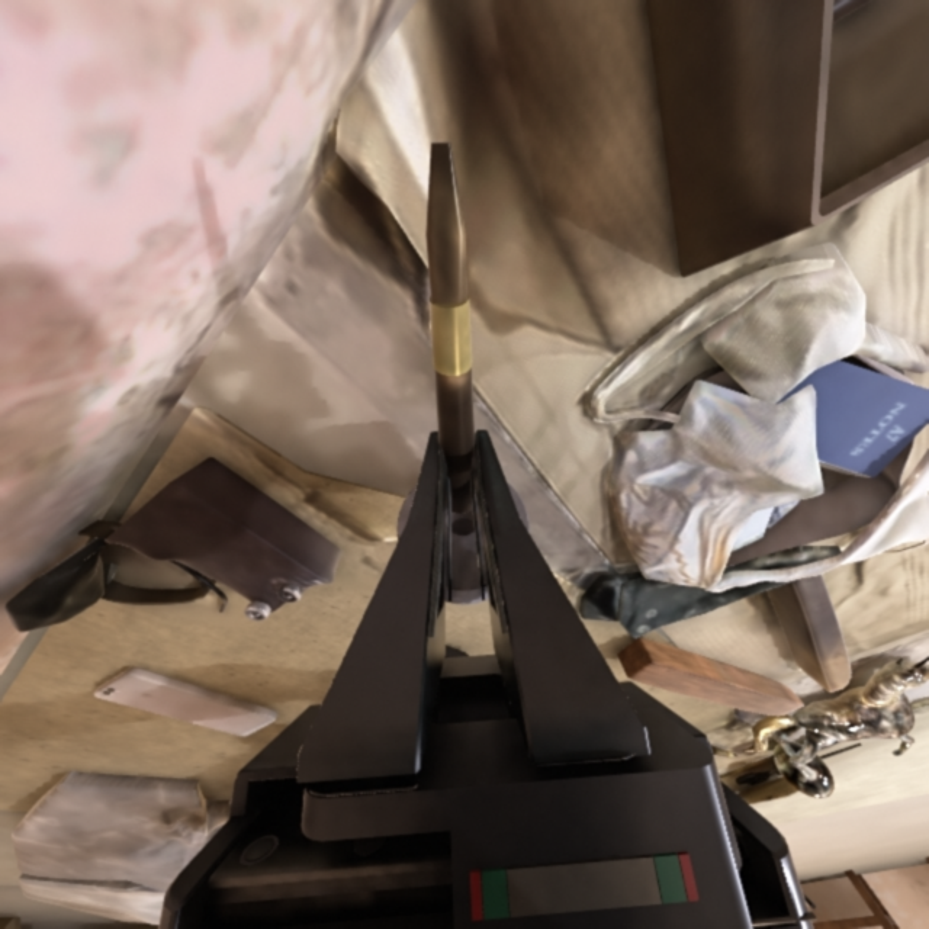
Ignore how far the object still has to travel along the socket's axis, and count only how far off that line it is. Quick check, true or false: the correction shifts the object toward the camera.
True
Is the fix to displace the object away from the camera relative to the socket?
No
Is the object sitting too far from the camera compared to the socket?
Yes
